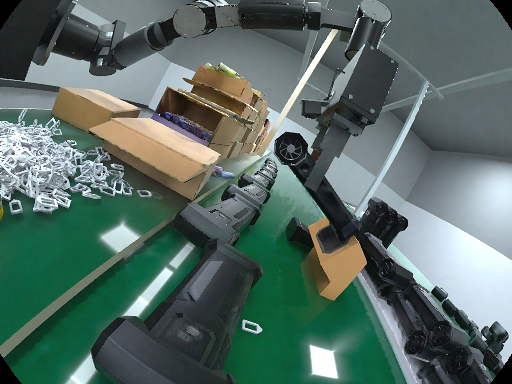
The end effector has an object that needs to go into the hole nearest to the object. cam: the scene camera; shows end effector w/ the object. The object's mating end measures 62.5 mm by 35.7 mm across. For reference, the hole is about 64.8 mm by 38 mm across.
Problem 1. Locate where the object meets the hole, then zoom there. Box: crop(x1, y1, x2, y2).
crop(230, 70, 470, 310)
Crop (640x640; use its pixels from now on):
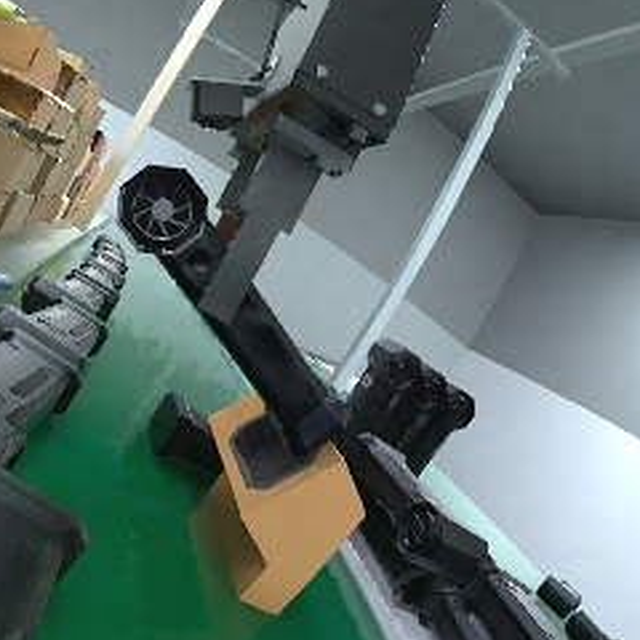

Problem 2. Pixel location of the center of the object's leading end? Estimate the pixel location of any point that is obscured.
(310, 420)

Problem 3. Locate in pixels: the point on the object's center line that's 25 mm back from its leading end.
(286, 384)

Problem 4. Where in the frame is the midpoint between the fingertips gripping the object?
(204, 302)

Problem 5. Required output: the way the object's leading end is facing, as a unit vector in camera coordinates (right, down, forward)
[0.62, 0.78, 0.09]

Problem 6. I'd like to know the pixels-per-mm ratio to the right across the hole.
1.8

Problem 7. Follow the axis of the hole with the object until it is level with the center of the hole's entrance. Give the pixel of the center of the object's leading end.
(313, 428)

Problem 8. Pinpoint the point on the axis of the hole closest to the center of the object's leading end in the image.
(267, 435)

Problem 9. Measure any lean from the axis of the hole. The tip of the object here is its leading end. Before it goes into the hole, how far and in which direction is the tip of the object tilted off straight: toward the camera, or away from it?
3° toward the camera

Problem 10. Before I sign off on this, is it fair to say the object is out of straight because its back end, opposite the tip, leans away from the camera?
Yes

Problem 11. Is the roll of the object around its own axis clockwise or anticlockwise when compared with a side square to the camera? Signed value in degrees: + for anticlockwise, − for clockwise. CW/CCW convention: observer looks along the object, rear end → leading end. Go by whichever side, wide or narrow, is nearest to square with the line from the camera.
1

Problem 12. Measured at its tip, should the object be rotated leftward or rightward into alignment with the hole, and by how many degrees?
Leftward, 8°

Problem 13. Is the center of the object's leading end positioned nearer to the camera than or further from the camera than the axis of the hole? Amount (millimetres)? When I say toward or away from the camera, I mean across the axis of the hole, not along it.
Unclear from this view: somewhere between 10.0 mm nearer and 2.0 mm further. I'd look again from closer, or from another side.
